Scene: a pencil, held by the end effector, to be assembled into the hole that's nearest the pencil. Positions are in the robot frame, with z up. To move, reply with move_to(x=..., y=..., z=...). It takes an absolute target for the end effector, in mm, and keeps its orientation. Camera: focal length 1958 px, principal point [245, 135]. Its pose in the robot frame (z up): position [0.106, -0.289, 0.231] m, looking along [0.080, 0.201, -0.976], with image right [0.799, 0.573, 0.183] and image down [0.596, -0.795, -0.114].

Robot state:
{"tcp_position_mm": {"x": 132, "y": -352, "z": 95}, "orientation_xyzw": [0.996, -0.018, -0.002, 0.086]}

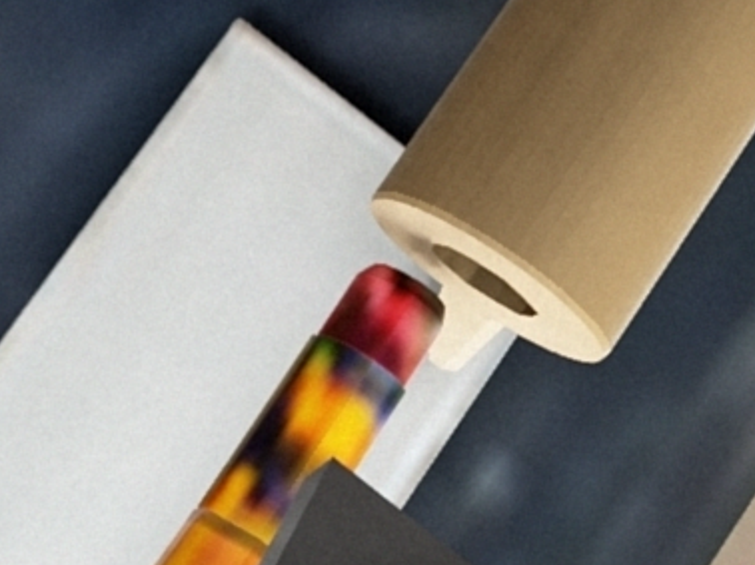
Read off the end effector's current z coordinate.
95

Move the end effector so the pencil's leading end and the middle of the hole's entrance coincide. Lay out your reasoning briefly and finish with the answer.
Now at {"x": 132, "y": -352, "z": 95}
Move by {"x": 4, "y": 3, "z": 2}
x: 132 + 4 = 136
y: -352 + 3 = -349
z: 95 + 2 = 97
=> move_to(x=136, y=-349, z=97)
